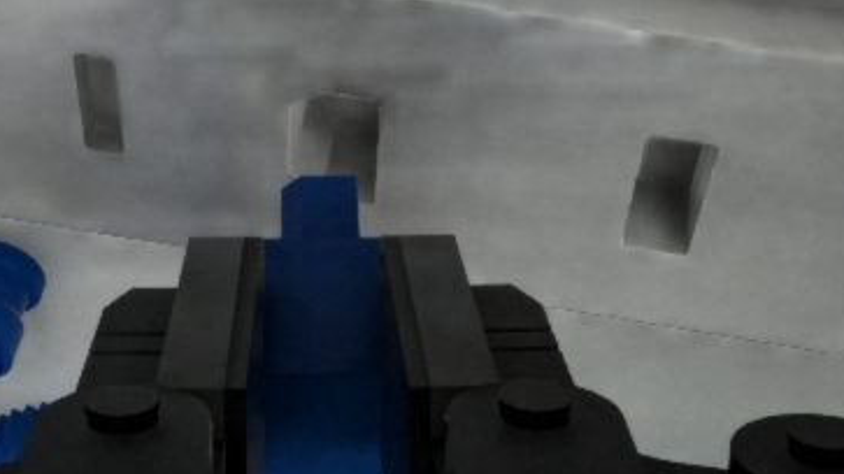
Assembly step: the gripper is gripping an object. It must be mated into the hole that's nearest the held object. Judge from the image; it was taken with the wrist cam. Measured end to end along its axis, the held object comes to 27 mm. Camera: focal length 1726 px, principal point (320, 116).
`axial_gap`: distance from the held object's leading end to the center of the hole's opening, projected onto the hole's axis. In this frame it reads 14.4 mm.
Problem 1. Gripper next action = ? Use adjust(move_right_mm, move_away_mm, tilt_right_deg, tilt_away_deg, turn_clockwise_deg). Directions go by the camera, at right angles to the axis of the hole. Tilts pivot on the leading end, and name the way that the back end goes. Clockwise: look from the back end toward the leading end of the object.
adjust(-0.4, 3.7, -11, 7, 0)
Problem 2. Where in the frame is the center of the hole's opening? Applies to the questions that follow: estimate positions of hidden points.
(333, 147)
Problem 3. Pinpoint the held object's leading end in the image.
(318, 230)
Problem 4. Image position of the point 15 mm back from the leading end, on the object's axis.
(320, 342)
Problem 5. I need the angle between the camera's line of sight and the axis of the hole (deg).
51
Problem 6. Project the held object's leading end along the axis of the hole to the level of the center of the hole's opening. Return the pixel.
(342, 128)
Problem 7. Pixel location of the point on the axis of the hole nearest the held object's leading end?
(309, 249)
